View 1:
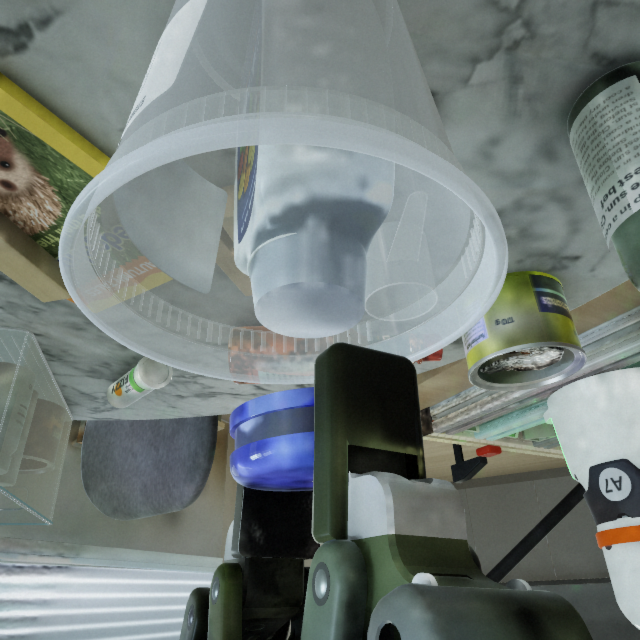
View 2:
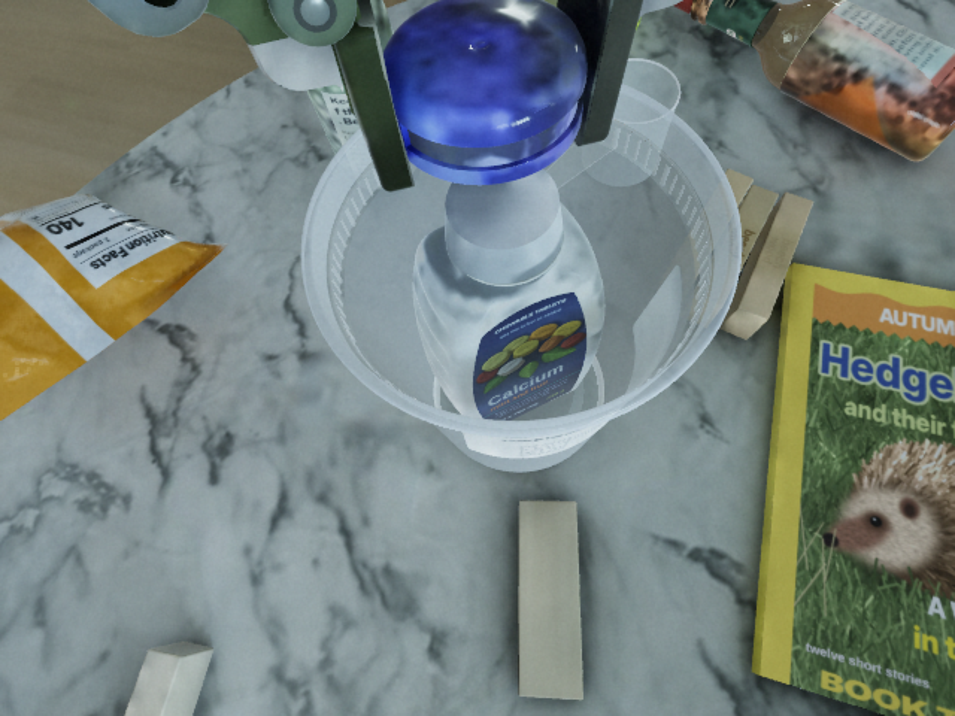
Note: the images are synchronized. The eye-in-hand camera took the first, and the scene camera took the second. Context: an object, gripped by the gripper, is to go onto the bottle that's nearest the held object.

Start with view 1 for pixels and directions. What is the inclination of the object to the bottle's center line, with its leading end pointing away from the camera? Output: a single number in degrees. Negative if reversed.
-3
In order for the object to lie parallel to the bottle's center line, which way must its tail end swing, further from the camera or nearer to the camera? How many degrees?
Nearer, 3°
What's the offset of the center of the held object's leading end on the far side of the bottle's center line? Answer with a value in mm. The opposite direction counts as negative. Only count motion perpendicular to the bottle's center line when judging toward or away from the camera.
-2.7
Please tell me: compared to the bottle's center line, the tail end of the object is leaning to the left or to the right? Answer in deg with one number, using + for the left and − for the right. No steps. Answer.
-3
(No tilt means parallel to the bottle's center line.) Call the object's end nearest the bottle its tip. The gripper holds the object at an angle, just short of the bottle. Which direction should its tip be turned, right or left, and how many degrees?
Right, 3 degrees
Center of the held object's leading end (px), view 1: [313, 413]
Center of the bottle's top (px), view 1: [310, 312]
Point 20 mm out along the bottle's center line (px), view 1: [311, 380]
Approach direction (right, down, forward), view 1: [-0.03, -0.87, 0.50]
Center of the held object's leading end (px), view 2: [486, 115]
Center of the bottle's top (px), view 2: [501, 200]
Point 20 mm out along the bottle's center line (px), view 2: [498, 144]
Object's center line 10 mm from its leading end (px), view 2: [483, 71]
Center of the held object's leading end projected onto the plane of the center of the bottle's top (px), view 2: [493, 206]
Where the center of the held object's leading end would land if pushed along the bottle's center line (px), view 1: [311, 307]
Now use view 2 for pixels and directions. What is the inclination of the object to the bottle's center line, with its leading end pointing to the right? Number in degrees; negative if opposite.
0
